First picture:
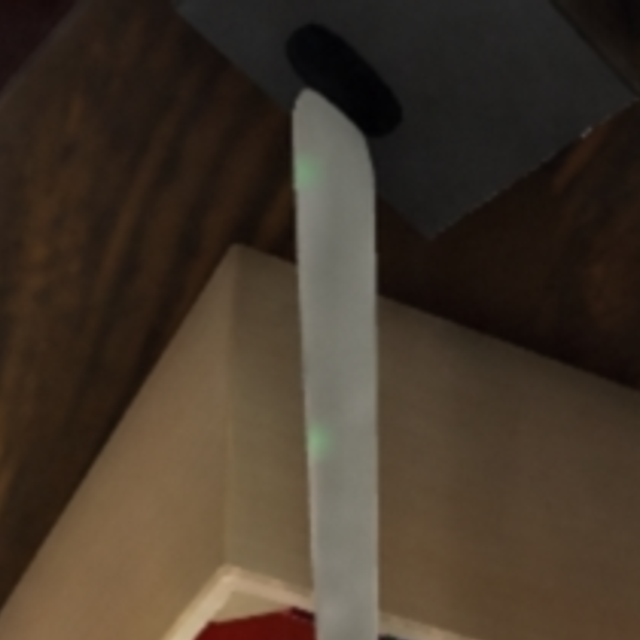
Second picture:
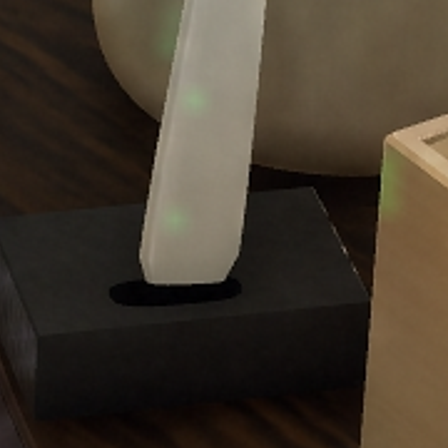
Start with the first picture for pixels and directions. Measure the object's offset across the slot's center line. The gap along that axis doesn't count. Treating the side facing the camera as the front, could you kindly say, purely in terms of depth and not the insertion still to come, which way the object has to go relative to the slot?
Toward the front

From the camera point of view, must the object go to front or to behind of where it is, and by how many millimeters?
To front, 2.2 mm

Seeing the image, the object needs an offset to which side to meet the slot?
The right

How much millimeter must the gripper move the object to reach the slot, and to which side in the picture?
1.5 mm to the right

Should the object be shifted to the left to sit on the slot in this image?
No

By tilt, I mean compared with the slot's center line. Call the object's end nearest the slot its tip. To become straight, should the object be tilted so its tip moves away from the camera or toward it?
It should be tilted so its tip moves away from the camera.

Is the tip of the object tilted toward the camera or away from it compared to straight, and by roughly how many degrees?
Toward the camera, 4°

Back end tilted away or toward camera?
away
